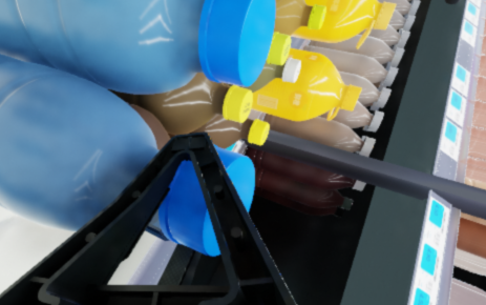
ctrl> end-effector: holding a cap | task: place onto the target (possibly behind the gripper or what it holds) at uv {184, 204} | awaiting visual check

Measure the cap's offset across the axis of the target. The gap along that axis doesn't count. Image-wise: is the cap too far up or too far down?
Too far up
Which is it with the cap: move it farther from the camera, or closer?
Move it farther from the camera, 7.7 mm.
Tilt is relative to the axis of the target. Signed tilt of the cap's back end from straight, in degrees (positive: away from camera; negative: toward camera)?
-7°
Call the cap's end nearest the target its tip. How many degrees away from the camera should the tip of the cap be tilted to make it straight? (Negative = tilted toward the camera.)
-7°
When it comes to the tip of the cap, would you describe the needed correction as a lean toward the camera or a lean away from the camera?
Toward
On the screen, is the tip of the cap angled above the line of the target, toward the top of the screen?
No
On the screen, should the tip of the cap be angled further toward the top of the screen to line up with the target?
Yes
